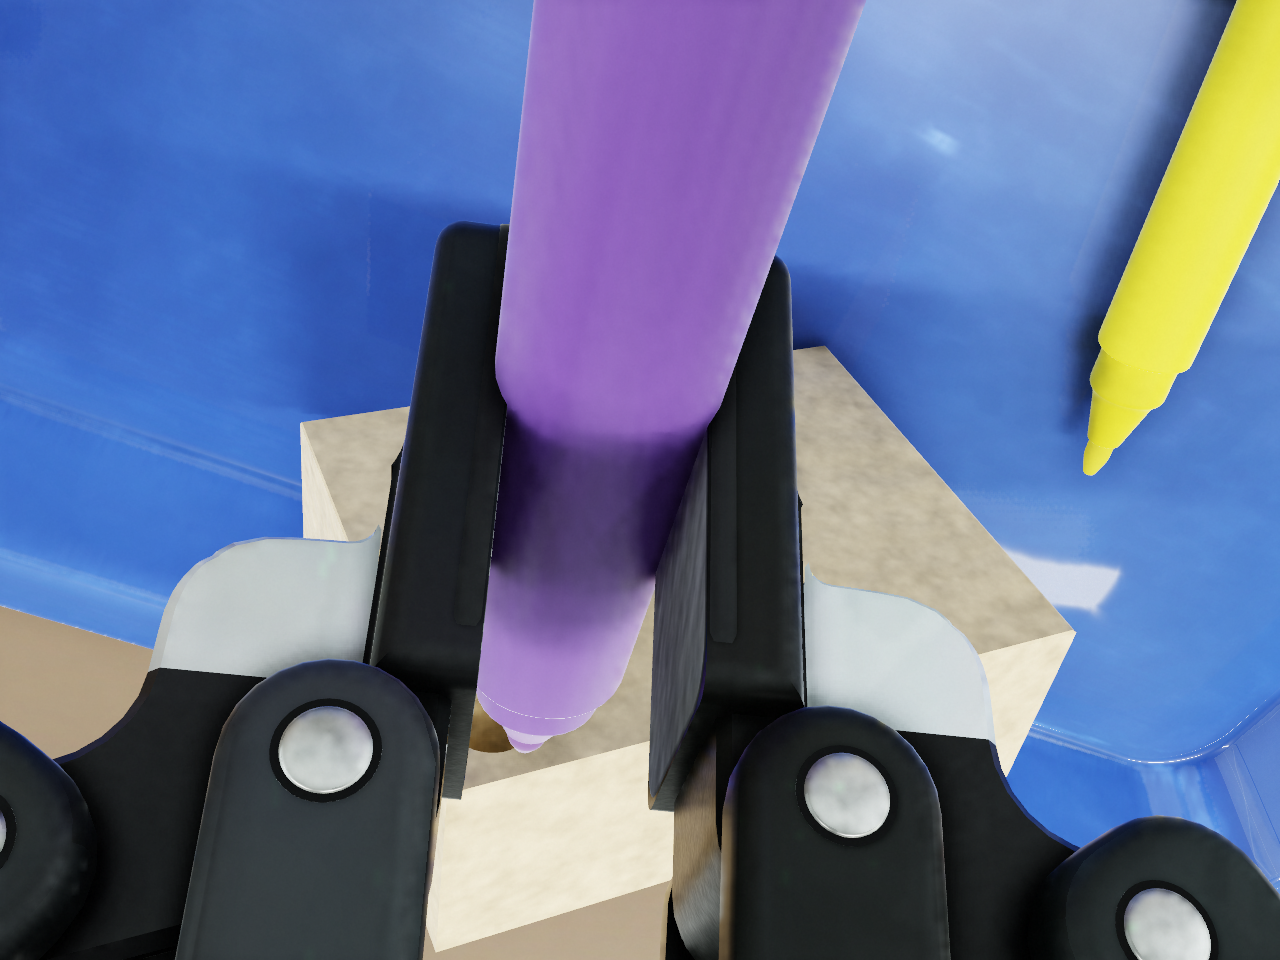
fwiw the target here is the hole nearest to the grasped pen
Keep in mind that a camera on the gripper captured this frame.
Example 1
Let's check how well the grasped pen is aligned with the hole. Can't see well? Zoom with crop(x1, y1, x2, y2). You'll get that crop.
crop(320, 540, 720, 940)
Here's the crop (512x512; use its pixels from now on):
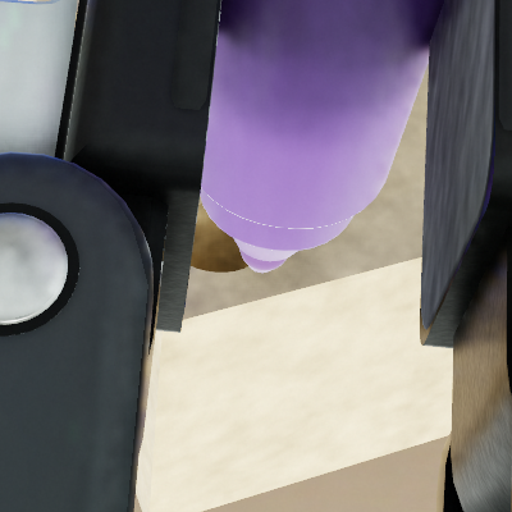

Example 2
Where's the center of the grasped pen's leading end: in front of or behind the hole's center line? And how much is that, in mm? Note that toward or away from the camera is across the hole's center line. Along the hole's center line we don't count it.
in front, 6.5 mm

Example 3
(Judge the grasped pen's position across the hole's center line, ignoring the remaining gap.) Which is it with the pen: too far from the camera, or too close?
Too close to the camera, 6.5 mm.

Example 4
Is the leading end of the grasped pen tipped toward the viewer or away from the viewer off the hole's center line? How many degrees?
away, 19°

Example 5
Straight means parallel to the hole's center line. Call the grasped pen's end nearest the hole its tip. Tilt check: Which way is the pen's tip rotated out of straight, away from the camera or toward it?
The tip is rotated 19° away from the camera.
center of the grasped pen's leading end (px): (260, 264)
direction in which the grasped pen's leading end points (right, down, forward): [-0.15, 0.52, 0.84]
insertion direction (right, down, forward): [-0.13, 0.76, 0.63]
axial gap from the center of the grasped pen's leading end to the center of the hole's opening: 4.6 mm
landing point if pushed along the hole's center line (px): (256, 296)
